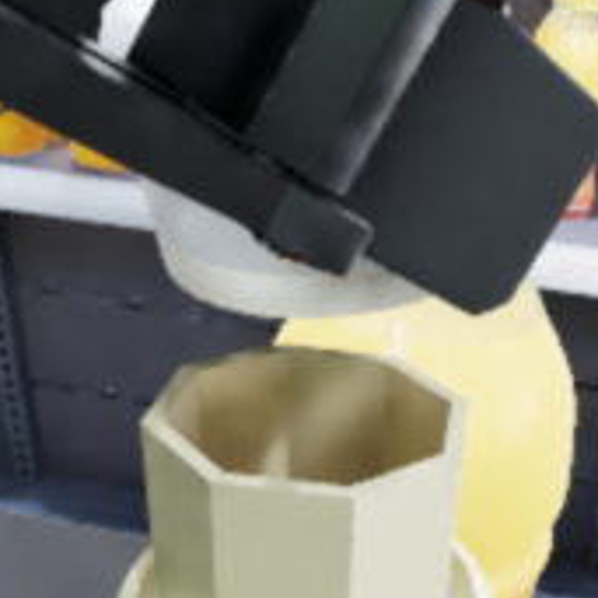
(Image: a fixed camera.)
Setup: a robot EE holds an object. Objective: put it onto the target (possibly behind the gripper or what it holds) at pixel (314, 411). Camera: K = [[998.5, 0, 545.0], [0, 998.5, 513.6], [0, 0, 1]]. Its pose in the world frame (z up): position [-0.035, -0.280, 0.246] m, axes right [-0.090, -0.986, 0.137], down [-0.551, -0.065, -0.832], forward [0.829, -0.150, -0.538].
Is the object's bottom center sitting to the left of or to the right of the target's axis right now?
right
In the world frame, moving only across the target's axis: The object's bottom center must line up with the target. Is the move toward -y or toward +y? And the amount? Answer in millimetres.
+y, 1 mm
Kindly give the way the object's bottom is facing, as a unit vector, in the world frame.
[0.14, -0.18, -0.97]
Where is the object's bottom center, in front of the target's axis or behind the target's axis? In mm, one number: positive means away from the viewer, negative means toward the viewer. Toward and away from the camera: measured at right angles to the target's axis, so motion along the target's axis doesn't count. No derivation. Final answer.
18
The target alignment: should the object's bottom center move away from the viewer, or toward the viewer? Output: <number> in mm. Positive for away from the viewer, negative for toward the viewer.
-18
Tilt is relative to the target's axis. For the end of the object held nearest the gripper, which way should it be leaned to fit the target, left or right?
right
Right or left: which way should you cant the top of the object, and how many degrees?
Right, 11 degrees
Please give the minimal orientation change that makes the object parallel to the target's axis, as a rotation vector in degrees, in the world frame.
[10, 8, 0]
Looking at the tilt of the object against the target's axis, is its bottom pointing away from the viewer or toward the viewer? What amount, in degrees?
away, 7°
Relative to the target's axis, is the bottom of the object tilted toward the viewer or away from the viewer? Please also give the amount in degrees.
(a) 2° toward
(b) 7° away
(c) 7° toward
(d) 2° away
b
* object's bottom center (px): (346, 230)
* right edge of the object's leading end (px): (519, 214)
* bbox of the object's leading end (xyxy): [165, 160, 520, 321]
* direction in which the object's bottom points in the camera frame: [0.03, 0.75, 0.66]
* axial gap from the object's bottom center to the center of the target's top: 9 mm
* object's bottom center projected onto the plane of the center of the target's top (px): (343, 325)
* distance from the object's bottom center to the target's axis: 18 mm
